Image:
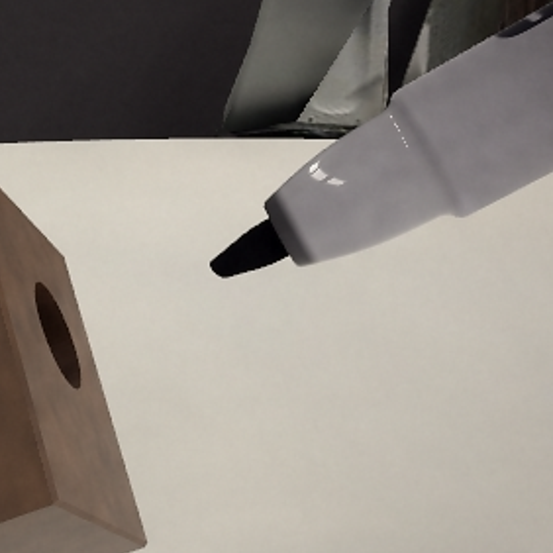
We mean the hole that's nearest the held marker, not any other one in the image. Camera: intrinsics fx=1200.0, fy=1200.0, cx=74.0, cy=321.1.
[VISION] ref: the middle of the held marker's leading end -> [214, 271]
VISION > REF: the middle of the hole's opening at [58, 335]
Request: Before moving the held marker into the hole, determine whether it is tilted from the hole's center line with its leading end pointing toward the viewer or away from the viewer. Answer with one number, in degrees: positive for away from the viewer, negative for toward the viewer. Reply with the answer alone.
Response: +1

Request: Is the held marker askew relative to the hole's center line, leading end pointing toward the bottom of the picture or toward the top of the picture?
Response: down

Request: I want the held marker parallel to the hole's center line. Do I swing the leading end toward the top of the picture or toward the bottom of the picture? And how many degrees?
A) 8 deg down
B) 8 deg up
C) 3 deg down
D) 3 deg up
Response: B
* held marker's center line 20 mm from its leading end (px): [369, 187]
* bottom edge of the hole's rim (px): [78, 388]
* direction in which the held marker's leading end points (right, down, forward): [-0.85, 0.47, 0.22]
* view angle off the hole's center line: 78 deg
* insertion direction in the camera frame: [-0.92, 0.35, 0.20]
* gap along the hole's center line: 20 mm
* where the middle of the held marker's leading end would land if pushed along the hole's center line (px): [56, 331]
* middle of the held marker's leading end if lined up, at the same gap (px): [216, 275]
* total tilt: 8 deg
